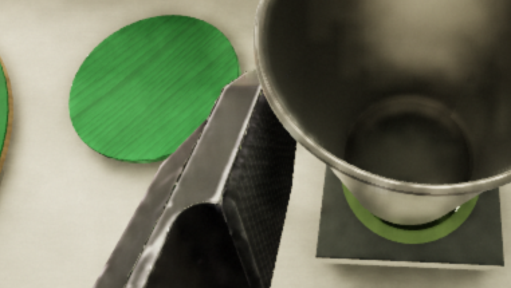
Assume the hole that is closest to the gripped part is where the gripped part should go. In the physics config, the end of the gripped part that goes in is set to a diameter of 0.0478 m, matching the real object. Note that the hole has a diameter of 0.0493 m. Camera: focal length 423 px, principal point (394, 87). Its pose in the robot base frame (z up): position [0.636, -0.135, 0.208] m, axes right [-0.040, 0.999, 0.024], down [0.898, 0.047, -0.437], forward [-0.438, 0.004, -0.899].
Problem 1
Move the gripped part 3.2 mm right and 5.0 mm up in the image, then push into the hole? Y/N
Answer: Yes. It's already straight, so go ahead.

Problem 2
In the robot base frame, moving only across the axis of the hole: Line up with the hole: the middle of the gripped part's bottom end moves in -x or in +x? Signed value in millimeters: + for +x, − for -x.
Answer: -5.1

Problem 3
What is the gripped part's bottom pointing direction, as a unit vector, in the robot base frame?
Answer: [0.01, 0.01, -1.00]

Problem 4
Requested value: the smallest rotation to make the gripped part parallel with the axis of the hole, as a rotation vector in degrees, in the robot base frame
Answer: [-1, 1, 0]

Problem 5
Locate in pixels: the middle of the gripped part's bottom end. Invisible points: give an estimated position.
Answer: (408, 159)

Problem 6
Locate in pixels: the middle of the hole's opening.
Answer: (411, 169)

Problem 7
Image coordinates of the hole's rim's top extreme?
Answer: (410, 115)

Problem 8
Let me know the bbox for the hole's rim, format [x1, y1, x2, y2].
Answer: [353, 115, 469, 230]

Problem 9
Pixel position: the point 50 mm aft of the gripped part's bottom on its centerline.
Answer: (417, 98)

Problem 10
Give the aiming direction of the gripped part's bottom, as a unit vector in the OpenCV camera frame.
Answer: [-0.02, 0.45, 0.89]

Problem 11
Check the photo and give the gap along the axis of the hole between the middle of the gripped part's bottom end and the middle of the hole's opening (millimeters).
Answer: 32.2 mm

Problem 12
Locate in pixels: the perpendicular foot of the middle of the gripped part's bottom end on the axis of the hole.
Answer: (417, 145)

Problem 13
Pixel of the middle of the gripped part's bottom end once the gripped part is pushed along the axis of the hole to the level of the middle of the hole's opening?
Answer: (404, 181)

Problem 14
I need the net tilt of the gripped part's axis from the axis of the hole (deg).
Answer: 1°
